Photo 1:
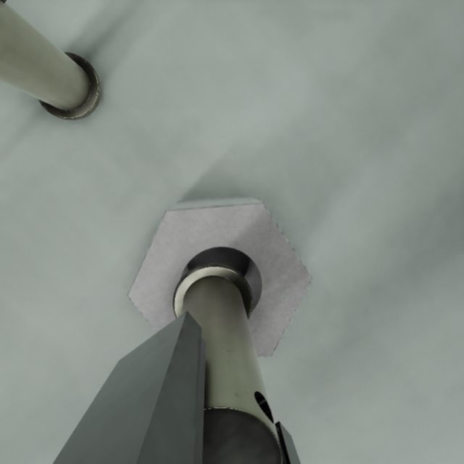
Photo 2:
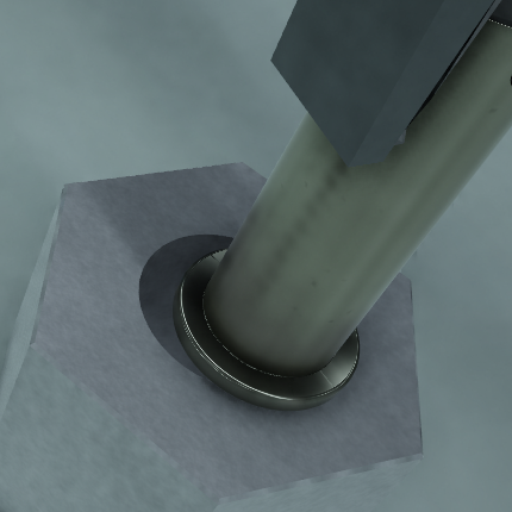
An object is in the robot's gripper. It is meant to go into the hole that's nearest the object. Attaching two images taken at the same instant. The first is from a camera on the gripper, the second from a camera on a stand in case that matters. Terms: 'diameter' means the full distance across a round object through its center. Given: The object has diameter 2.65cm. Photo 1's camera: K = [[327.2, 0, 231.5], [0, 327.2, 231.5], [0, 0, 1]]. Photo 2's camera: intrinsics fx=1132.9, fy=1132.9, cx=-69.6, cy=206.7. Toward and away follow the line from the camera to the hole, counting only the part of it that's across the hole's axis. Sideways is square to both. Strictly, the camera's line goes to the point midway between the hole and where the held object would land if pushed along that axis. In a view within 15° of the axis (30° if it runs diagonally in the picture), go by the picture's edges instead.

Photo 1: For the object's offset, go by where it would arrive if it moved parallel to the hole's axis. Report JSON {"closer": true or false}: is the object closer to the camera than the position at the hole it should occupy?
{"closer": false}
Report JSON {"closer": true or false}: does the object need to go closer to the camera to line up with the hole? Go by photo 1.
{"closer": true}
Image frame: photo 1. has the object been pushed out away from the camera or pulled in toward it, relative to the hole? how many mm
pushed out away from the camera, 4 mm
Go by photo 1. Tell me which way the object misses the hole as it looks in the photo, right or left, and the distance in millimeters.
Left, 3 millimeters
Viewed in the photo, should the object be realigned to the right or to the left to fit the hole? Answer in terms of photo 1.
Right
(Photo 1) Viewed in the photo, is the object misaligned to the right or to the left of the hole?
Left
